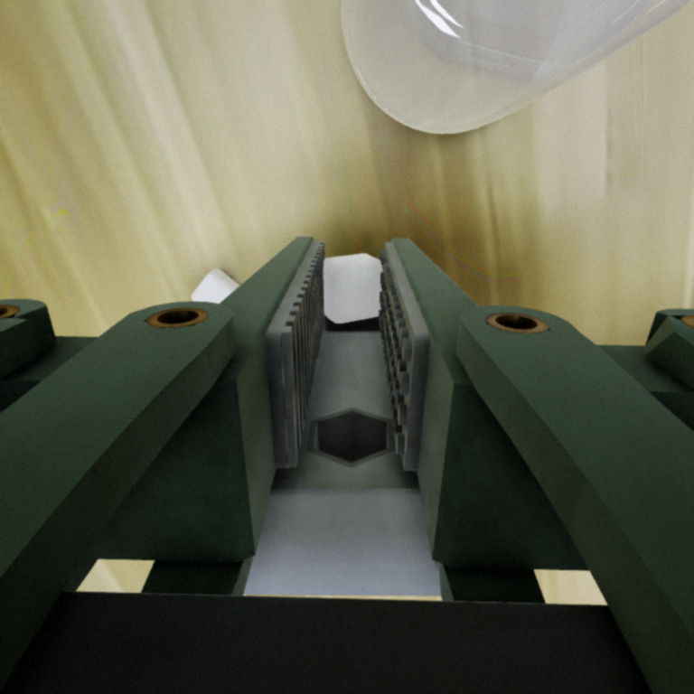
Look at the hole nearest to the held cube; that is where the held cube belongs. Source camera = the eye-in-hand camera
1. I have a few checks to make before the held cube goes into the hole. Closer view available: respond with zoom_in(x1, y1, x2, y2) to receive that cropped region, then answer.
zoom_in(300, 220, 450, 370)
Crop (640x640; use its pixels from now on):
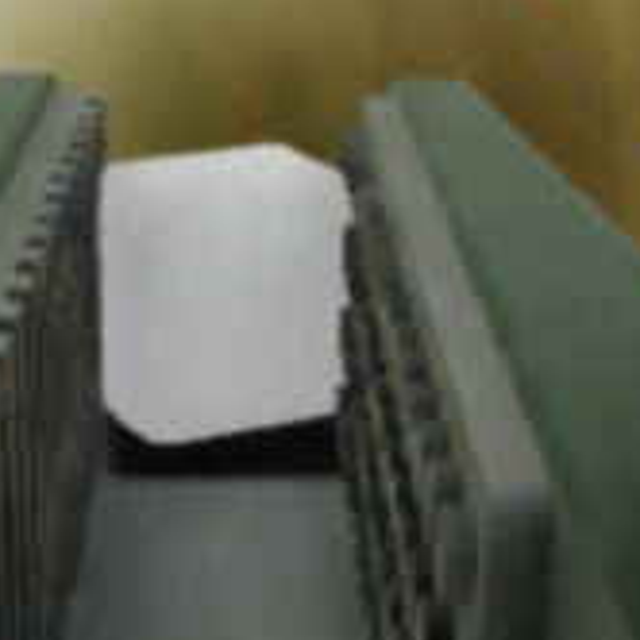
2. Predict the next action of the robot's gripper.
Roll the held cube 24° clockwise, as seen from its rear end. Move the held cube 3.2 mm away from the camera. Then guide it straight in.
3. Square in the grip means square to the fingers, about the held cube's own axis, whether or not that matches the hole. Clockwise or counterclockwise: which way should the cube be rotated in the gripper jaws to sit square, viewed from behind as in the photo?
Clockwise
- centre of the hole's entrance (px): [232, 433]
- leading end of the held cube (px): [221, 409]
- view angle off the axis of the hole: 68°
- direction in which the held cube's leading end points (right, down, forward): [0.04, 0.91, 0.42]
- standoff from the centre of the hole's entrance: 3.0 mm
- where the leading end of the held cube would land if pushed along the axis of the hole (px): [222, 451]
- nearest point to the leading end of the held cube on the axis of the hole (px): [231, 391]
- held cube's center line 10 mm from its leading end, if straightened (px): [218, 262]
